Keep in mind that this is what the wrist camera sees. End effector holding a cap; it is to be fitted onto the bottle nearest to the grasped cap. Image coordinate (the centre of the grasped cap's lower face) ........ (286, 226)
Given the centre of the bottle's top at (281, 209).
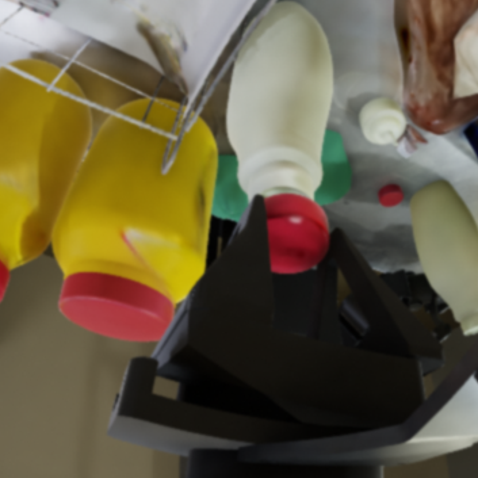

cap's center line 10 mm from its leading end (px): (287, 240)
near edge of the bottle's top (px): (280, 186)
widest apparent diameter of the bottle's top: 66 px
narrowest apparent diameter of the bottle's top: 41 px
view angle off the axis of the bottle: 51°
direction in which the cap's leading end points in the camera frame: [-0.03, -0.58, 0.81]
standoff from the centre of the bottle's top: 13.7 mm
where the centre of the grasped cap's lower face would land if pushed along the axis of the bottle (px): (285, 203)
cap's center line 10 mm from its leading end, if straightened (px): (287, 243)
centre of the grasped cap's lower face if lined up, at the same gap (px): (282, 231)
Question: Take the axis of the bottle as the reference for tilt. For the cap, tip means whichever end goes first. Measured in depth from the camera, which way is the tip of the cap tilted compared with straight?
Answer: Away from the camera
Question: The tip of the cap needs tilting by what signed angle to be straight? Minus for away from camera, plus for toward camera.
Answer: +12°
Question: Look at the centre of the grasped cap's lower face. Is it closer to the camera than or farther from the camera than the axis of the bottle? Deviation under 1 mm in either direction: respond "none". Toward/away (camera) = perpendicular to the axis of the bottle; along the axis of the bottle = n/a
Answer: closer
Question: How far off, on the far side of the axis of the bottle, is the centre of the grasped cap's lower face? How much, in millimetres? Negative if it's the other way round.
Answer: -4.2
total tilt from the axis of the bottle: 12°
